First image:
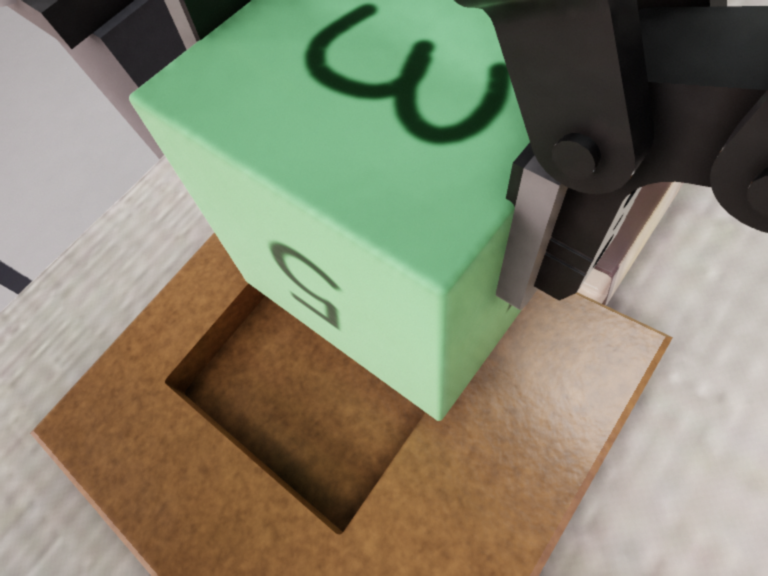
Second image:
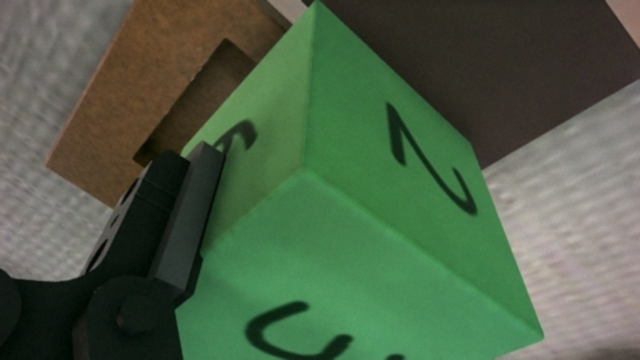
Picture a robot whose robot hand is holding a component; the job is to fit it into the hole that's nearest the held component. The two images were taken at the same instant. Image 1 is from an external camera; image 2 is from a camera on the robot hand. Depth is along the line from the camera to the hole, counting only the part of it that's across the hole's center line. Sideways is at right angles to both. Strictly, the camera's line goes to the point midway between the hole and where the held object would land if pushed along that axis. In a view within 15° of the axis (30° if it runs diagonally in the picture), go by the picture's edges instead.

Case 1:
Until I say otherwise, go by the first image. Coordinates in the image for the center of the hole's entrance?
(323, 346)
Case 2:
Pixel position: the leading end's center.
(410, 257)
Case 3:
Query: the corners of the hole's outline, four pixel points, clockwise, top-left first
(311, 210), (497, 307), (339, 536), (163, 381)
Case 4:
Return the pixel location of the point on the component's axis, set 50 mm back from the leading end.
(399, 123)
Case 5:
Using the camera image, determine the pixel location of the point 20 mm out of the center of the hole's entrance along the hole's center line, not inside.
(297, 315)
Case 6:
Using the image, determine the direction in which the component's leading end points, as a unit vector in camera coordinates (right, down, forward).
[0.09, 0.47, 0.88]
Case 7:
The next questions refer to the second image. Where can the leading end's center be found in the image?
(324, 145)
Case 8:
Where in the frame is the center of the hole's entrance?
(252, 166)
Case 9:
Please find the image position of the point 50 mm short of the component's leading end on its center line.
(321, 275)
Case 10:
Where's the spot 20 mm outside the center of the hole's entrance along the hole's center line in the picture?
(235, 202)
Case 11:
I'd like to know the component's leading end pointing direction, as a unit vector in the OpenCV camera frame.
[0.03, -0.67, 0.74]
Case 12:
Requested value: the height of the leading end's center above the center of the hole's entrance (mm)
8.0 mm
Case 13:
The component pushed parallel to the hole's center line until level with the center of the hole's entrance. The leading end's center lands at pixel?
(328, 131)
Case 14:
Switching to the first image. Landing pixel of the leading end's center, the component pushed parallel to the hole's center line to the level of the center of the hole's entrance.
(415, 271)
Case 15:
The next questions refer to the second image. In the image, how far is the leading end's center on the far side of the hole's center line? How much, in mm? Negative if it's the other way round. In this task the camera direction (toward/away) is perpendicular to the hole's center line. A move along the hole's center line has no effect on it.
-26.7
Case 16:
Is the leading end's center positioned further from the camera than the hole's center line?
no
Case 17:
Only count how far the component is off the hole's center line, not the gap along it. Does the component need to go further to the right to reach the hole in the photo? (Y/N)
N
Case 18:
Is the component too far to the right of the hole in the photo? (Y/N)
Y
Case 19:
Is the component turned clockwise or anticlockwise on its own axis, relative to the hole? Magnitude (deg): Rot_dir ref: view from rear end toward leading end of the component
clockwise, 1°
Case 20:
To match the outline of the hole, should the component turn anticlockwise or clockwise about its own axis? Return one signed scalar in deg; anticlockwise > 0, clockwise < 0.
+1
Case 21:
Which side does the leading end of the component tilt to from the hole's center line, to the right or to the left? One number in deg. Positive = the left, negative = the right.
+8
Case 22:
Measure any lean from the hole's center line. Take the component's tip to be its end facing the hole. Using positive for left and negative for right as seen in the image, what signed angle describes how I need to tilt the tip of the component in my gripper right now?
-8°
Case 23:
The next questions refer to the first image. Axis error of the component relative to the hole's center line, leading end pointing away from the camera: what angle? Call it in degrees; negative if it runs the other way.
+4
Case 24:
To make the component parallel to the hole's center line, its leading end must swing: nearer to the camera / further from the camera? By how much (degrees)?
nearer, 4°
